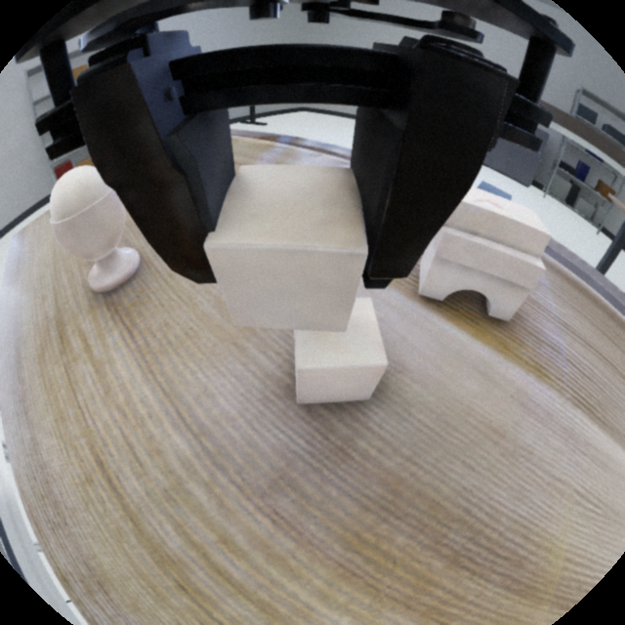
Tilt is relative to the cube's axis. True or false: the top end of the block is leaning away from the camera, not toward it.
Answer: False
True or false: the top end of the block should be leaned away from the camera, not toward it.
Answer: True
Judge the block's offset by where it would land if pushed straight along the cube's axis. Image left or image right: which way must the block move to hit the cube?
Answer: Image right
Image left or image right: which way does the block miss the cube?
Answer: Image left
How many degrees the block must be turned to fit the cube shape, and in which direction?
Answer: 5.9° counterclockwise
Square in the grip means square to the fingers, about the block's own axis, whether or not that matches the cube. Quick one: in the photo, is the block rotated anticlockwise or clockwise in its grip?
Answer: It's rotated clockwise in its grip.
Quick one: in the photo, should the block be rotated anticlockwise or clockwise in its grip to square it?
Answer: It should be rotated anticlockwise in its grip.
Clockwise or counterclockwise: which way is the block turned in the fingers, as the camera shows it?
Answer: clockwise
